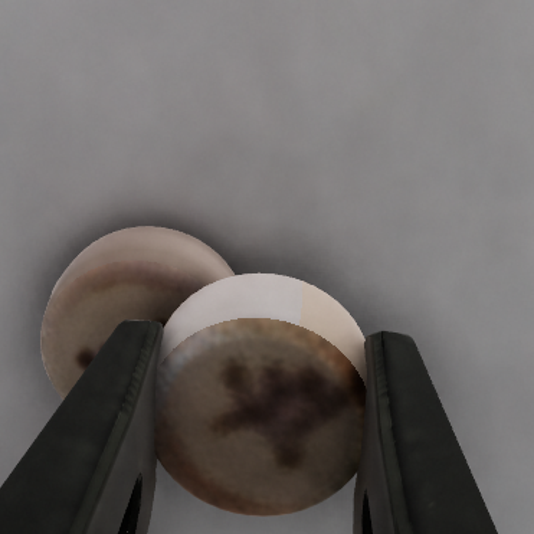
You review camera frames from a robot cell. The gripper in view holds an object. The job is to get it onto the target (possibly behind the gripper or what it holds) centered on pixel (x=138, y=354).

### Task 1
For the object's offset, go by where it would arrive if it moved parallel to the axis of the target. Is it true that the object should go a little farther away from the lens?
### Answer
Yes

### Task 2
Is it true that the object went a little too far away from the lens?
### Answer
No

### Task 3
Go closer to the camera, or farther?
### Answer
Farther.

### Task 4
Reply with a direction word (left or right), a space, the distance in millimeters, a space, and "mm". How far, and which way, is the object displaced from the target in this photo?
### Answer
right 15 mm
